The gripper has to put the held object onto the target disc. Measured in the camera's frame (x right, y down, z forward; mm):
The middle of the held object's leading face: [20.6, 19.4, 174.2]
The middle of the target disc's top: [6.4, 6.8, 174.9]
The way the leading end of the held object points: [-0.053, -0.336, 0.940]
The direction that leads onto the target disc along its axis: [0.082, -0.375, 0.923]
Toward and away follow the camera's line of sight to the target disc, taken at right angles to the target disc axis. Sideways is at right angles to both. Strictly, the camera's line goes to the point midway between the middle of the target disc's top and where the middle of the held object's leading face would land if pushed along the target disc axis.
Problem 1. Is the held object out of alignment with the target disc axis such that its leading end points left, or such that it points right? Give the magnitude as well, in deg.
Left, 8°

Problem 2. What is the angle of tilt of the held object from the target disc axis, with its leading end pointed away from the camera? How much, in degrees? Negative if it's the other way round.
+2

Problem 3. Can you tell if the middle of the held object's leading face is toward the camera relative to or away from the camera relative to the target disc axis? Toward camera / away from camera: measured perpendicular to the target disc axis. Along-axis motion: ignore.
Away

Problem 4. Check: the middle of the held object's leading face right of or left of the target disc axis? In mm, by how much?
Right, 14 mm
